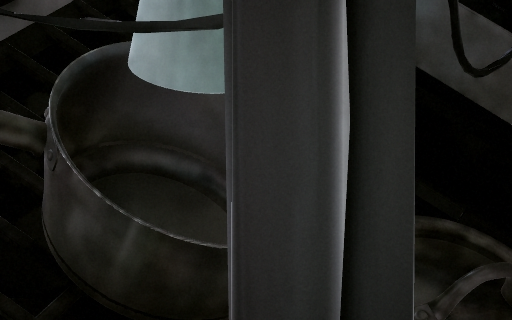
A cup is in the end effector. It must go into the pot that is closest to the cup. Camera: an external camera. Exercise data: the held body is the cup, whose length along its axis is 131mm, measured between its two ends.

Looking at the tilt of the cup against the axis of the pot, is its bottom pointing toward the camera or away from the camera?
Toward
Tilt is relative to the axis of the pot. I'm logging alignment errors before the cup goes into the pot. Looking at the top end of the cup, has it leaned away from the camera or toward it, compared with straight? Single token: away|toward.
away
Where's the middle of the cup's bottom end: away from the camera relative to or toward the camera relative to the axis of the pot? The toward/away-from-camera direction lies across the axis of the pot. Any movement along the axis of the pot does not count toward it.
Away
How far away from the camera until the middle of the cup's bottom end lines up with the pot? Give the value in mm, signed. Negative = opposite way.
-27
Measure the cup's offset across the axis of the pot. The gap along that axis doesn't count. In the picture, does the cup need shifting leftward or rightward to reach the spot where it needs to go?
It needs shifting rightward.
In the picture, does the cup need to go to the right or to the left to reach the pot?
It needs to go to the right.
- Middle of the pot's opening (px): [200, 135]
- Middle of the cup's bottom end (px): [198, 68]
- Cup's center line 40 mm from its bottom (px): [203, 7]
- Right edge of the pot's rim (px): [336, 189]
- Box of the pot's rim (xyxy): [55, 43, 336, 244]
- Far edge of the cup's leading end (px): [212, 46]
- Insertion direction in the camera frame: [-0.33, 0.72, 0.61]
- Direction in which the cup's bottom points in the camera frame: [-0.10, 0.90, 0.42]
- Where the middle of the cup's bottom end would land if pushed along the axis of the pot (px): [185, 102]
